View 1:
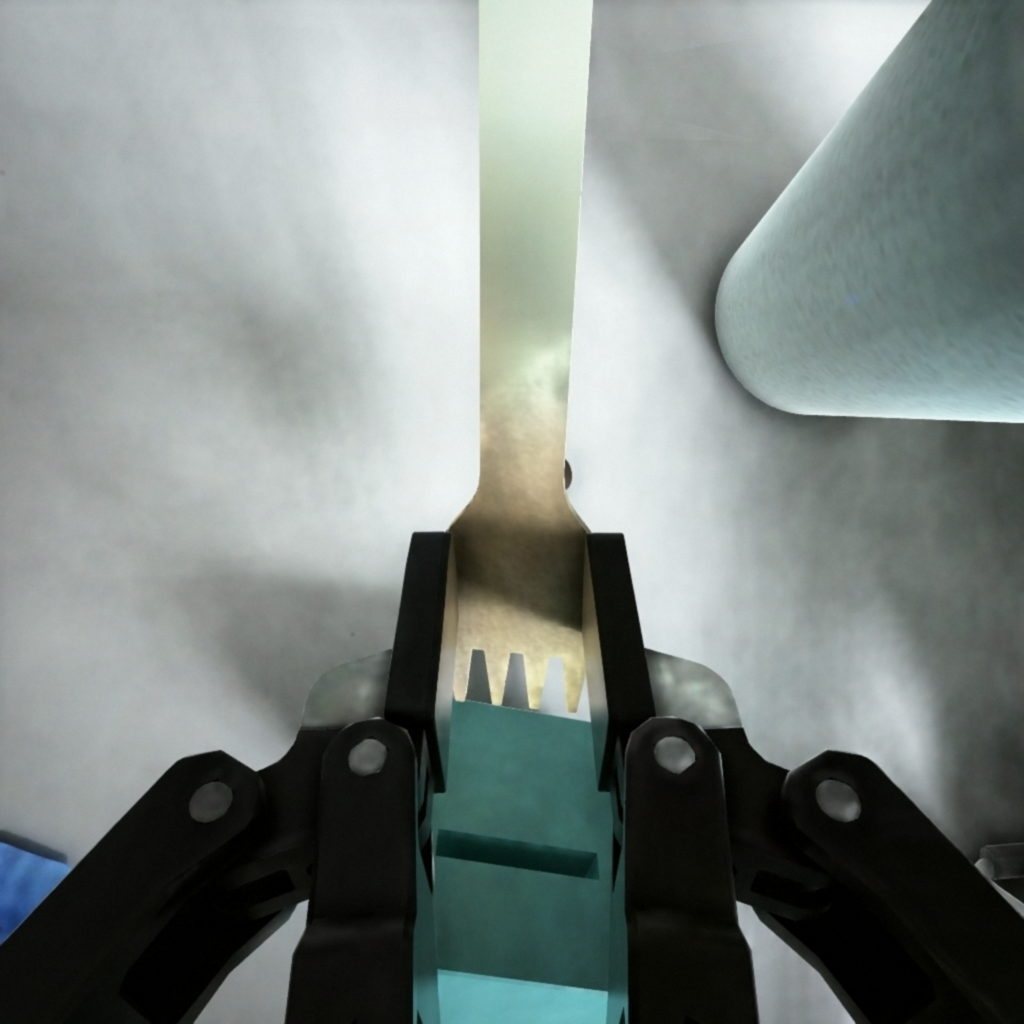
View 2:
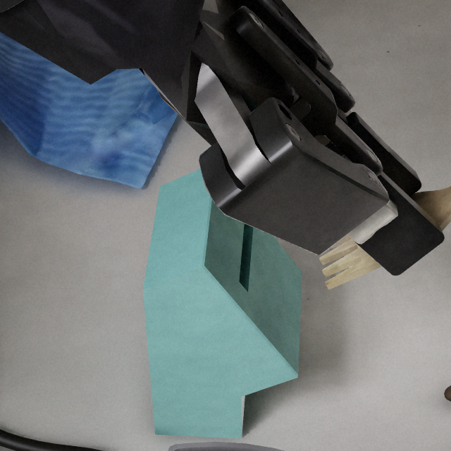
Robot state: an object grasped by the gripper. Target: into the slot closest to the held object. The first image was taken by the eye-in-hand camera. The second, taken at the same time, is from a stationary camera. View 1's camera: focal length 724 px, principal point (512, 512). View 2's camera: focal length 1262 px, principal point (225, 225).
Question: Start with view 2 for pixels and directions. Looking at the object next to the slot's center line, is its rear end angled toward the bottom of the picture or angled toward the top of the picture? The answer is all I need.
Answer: Up

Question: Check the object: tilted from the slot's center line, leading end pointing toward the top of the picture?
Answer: No

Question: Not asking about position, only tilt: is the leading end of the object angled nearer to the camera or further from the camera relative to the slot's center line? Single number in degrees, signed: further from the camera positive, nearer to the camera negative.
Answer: -11

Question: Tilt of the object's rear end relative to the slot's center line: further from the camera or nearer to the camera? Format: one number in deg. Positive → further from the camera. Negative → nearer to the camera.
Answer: 11

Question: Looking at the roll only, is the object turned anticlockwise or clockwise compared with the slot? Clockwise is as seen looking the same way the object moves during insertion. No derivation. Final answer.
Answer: Clockwise

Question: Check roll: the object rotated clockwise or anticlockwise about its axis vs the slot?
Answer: Clockwise

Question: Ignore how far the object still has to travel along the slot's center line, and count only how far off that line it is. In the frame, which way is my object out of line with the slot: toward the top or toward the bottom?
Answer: bottom

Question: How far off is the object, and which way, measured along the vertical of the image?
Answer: 13.8 mm toward the bottom

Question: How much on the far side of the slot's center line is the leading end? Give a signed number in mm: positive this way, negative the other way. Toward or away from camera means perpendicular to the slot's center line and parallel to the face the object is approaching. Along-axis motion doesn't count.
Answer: 17.7

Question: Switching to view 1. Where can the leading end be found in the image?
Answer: (515, 703)

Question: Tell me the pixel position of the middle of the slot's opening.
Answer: (518, 854)

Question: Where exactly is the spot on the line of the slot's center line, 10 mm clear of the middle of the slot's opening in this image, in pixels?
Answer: (531, 822)

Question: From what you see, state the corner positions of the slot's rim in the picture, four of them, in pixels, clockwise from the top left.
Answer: (438, 828), (597, 853), (599, 880), (435, 855)

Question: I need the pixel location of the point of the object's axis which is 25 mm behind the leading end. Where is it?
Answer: (518, 604)

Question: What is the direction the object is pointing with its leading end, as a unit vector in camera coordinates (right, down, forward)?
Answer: [-0.02, 0.87, 0.49]

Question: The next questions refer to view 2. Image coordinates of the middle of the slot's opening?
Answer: (246, 252)

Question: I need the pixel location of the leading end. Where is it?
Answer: (322, 267)

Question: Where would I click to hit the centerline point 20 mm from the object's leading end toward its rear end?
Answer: (374, 240)

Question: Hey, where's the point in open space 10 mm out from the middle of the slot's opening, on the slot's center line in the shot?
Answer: (272, 242)

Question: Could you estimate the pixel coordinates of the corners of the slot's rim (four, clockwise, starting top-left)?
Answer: (245, 215), (253, 225), (248, 292), (239, 281)

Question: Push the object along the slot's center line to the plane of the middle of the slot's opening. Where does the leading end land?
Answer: (280, 283)

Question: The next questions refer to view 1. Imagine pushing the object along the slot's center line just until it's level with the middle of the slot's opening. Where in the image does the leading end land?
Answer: (497, 756)

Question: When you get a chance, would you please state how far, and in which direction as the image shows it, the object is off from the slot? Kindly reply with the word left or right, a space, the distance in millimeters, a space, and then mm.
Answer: left 10.7 mm

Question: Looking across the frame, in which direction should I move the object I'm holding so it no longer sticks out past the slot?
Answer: To the right.

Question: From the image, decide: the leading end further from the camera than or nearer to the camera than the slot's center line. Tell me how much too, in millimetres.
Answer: 19.8 mm further

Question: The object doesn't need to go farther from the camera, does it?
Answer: No, it doesn't.
